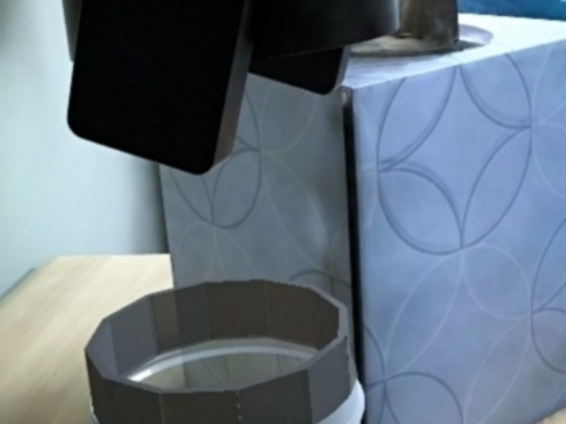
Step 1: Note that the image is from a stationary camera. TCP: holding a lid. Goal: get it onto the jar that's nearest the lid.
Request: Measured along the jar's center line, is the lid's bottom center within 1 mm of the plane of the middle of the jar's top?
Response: No
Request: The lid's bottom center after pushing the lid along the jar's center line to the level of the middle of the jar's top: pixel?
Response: (262, 326)
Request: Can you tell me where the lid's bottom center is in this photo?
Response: (236, 41)
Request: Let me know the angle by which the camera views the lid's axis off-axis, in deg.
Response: 84°
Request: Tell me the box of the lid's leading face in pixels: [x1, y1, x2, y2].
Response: [70, 20, 398, 69]
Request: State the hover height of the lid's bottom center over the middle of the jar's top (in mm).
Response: 49.0 mm
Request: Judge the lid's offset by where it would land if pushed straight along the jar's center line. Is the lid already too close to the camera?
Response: Yes
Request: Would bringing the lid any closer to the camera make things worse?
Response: Yes
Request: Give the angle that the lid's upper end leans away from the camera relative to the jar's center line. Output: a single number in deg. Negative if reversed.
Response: +1
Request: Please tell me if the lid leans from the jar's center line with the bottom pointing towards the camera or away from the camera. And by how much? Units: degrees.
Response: Towards, 1°
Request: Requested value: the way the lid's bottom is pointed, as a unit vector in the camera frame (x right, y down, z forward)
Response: [0.09, 0.97, 0.23]
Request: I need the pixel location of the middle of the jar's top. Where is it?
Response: (219, 327)
